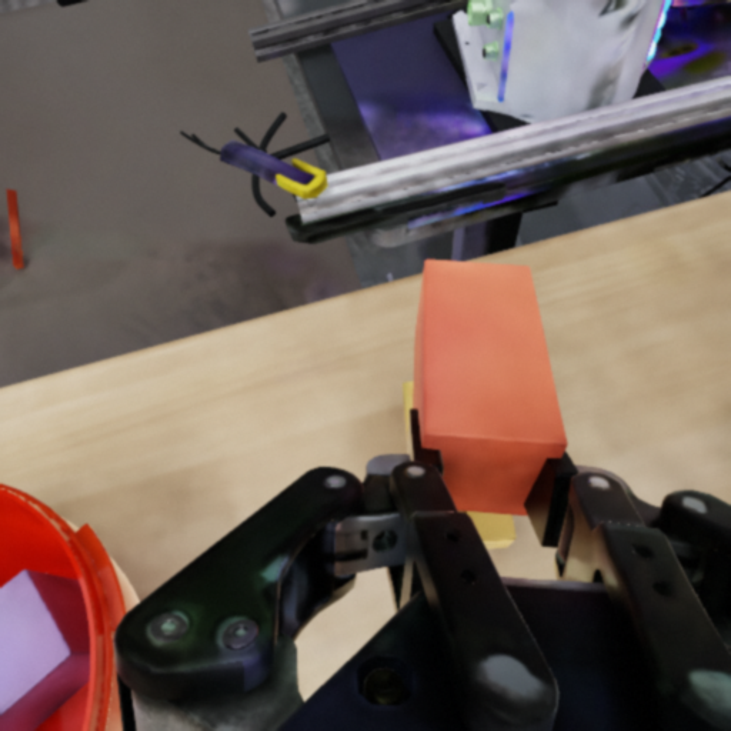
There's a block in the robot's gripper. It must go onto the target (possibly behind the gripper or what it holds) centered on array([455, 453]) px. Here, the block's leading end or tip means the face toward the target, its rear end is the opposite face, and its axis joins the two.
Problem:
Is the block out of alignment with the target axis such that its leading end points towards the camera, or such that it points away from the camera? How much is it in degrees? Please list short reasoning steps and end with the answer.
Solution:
If it were straight, the block would be seen about 23° from end-on
It's seen about 41° from end-on
Its rear end leans 41 - 23 = 18° away from the camera, so its leading end points towards the camera
So: Towards, 18 degrees

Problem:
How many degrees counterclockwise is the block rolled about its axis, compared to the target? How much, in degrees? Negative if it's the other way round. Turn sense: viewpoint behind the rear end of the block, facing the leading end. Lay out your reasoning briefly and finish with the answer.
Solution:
Across its leading end, its midline runs from (412, 409) to (518, 417)
Matched to the target, that would run from (412, 415) to (517, 411)
So it's rolled about 8° clockwise
So: -8

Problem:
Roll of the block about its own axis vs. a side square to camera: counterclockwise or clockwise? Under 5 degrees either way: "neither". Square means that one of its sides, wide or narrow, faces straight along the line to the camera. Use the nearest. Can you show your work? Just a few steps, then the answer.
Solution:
Across its leading end, its midline runs from (412, 409) to (518, 417)
Square to the camera, that would run from (414, 400) to (518, 426)
So it's rolled about 13° counterclockwise
So: Counterclockwise
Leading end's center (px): (465, 413)
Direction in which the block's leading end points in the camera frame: [-0.02, 0.70, 0.72]
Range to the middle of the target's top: 23.3 cm
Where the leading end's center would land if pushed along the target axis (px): (455, 455)
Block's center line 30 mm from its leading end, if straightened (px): (474, 374)
